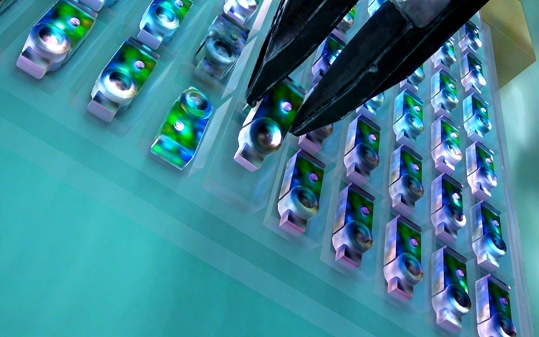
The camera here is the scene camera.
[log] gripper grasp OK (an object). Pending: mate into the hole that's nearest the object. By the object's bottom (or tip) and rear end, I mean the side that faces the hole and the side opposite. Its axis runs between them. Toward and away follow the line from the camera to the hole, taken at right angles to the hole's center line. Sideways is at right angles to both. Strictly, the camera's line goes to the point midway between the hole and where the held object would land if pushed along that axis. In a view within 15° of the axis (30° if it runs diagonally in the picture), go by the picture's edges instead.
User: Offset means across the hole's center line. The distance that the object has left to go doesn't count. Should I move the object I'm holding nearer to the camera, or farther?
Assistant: I should move it nearer.
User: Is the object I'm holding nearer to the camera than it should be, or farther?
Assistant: It's farther than it should be.
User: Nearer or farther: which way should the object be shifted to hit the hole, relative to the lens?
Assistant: Nearer
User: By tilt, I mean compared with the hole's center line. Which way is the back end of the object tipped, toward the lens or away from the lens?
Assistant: Toward the lens
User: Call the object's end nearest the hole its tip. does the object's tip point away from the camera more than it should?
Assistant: yes
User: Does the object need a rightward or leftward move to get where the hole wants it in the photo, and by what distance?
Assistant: Rightward, 2.9 mm
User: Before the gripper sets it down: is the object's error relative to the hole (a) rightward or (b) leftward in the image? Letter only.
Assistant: b
